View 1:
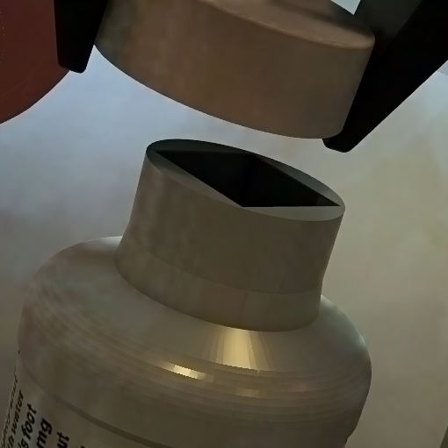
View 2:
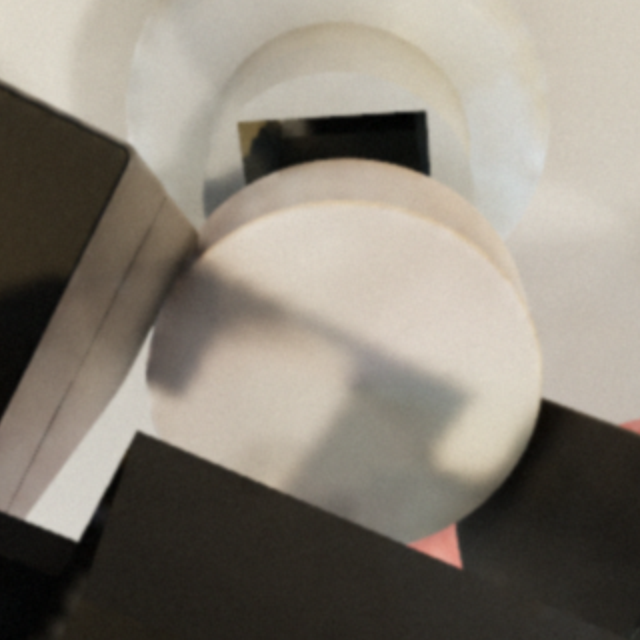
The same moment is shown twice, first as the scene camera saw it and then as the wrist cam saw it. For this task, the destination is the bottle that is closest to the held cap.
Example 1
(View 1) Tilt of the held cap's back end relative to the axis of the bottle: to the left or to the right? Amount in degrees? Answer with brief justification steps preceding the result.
Leading end at x=221, y=79
10 mm back along its center line: x=242, y=16
If it were straight, that would be at x=238, y=14
The difference has a component of 4.0 px to the right
At about 6.88 px/mm, that's 4.0 / 6.88 = 0.6 mm
Its back end leans asin(0.6 / 10) = 3° that way, so its leading end points to the left
Answer: 3 deg right
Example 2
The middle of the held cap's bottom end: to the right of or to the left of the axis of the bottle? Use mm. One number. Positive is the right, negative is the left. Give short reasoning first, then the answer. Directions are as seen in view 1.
Leading end at x=221, y=79, bottle at x=247, y=178
Gap along the axis ≈ 11.6 mm
Pushed straight on, it lands at x=203, y=151
Its miss has a component of 50.1 px to the left
Scale that way ≈ 6.6 px/mm
Offset = 50.1 / 6.6 = 7.6 mm
Answer: -7.6
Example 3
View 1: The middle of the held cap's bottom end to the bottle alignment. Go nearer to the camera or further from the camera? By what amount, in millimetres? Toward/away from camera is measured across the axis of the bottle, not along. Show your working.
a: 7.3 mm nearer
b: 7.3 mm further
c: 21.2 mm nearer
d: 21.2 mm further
View 1: leading end at x=221, y=79, bottle at x=247, y=178
View 2: leading end at x=349, y=330, bottle at x=340, y=203
Let g be the gap along the axis, d the offset away from view 1's camera, and s the offset to the right in view 1
s ≈ -7.6 mm
In view 1 it looks 13.1 mm out along the axis: 0.96 g + 0.27 d + 0.01 s = 13.1
In view 2 it looks 1.3 mm across the axis (right is positive): -0.63 d - 0.78 s = 1.3
Solving: g = 11.7 mm, d = 7.3 mm
Answer: a
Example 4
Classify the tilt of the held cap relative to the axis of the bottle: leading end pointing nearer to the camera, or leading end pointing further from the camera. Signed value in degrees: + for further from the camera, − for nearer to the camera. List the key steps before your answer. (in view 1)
If it were straight, the held cap would be seen about 78° from end-on
It's seen about 75° from end-on
Its back end leans 78 - 75 = 3° nearer to the camera, so its leading end points further from the camera
Answer: 3
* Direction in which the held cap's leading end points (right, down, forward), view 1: [-0.37, 0.81, 0.45]
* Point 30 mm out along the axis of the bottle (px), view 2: x=337, y=326
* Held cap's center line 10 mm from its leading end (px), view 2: x=348, y=370
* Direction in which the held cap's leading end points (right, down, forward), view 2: [-0.10, -0.38, 0.92]
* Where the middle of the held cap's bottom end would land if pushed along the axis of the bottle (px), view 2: x=350, y=284
